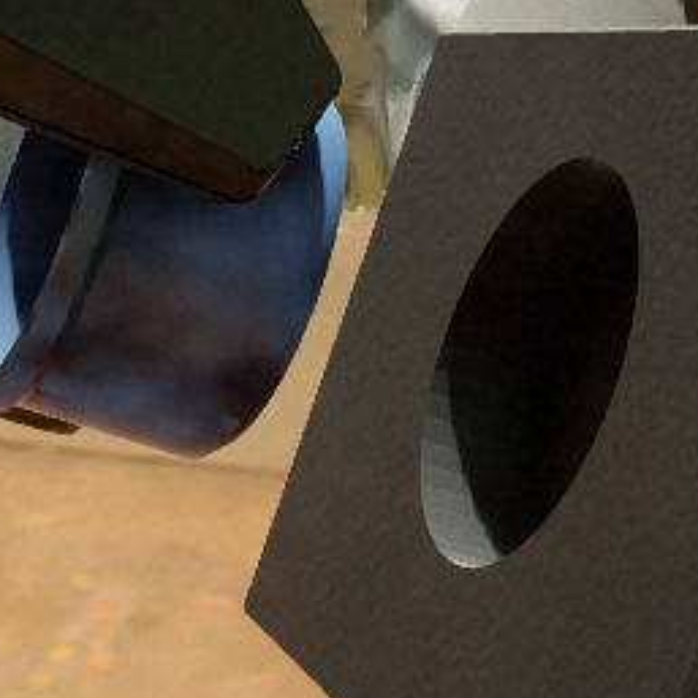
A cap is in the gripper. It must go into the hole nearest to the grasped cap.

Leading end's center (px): [269, 277]
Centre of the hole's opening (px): [521, 361]
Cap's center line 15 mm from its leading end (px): [96, 215]
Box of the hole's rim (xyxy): [420, 156, 639, 567]
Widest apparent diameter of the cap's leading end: 385 px
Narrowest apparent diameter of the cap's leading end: 113 px
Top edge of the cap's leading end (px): [333, 94]
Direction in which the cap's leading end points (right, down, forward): [0.87, 0.28, 0.40]
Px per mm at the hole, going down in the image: 12.1
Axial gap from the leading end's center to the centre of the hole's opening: 20.9 mm
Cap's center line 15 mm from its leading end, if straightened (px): [96, 217]
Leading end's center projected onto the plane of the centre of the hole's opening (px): [489, 354]

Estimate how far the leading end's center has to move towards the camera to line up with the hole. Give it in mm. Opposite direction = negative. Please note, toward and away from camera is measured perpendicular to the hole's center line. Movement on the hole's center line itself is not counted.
6.5

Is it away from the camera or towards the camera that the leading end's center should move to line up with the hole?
Towards

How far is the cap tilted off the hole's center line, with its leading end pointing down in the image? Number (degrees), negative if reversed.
1
